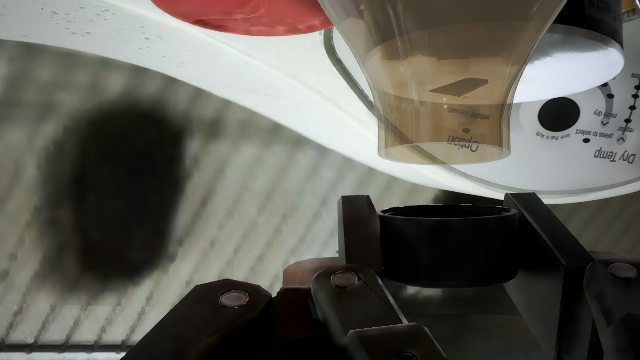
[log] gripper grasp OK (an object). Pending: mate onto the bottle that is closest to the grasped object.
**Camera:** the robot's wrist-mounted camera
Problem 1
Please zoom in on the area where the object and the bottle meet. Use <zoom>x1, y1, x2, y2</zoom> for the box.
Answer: <zoom>330, 90, 600, 360</zoom>
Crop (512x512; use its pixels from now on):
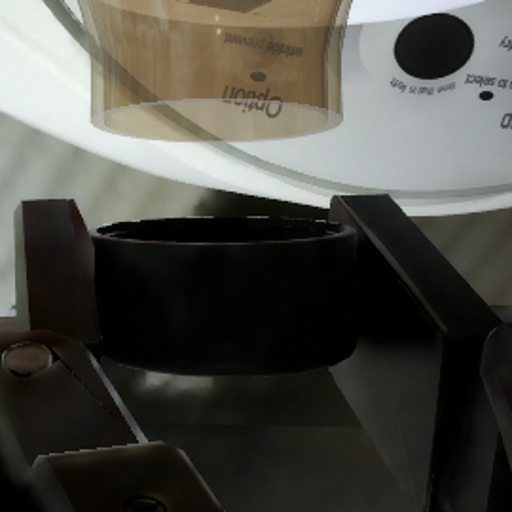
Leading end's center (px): (218, 228)
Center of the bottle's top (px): (215, 123)
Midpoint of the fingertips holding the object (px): (198, 261)
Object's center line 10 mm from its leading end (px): (220, 317)
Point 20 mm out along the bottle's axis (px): (212, 314)
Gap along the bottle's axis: 10.0 mm
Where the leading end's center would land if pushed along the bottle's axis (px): (219, 140)
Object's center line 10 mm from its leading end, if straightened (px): (217, 318)

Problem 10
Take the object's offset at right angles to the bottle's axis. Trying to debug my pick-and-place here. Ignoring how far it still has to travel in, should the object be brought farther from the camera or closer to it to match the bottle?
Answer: Closer

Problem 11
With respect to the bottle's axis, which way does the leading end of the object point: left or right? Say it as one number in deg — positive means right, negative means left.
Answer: -2

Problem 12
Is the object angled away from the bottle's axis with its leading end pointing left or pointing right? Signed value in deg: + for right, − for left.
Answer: -2

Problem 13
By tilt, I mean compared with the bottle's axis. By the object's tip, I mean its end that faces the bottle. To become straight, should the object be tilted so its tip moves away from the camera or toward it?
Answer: It should be tilted so its tip moves away from the camera.

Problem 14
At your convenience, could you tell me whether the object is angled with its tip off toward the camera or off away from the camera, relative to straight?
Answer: Toward
